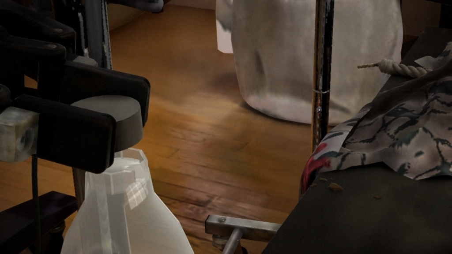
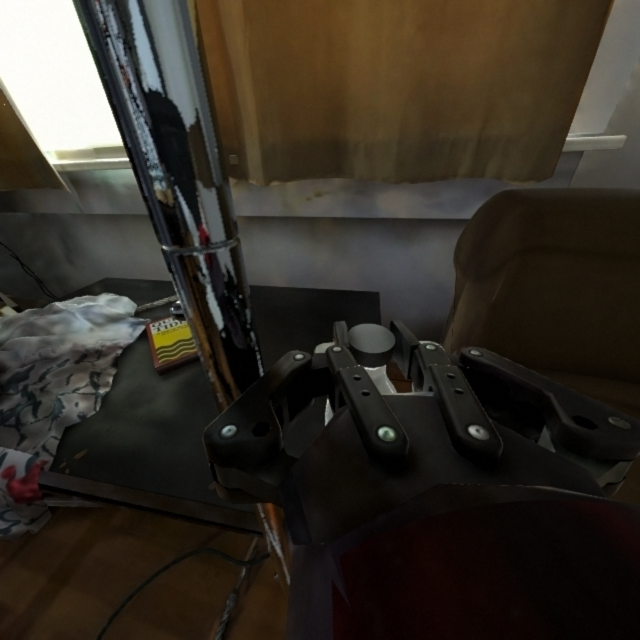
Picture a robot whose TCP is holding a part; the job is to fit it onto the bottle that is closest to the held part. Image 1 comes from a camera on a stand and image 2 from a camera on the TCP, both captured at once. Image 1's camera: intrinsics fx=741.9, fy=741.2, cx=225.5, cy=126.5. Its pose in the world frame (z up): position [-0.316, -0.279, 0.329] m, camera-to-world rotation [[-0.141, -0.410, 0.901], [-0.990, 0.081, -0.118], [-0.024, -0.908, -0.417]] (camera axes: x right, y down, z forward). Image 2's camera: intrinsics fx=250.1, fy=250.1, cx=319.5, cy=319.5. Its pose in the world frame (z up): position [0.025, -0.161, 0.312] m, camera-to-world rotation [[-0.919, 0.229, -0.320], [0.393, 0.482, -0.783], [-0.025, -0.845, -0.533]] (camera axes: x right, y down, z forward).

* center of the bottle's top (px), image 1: x=116, y=159
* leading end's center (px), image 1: x=105, y=137
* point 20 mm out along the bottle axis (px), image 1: x=111, y=112
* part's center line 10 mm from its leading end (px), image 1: x=101, y=114
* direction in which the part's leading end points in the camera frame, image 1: [0.06, 0.91, 0.41]
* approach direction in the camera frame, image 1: [0.02, 0.91, 0.42]
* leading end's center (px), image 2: x=369, y=351
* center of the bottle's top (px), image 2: x=368, y=357
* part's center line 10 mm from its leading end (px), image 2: x=370, y=339
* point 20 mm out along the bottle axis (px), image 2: x=370, y=334
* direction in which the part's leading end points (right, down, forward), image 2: [0.02, 0.82, 0.56]
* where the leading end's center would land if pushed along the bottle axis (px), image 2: x=368, y=361
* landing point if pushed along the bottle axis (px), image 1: x=107, y=158

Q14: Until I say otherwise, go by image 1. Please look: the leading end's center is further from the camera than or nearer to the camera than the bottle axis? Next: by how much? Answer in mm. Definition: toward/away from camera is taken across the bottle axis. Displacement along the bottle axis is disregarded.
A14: 2.4 mm further
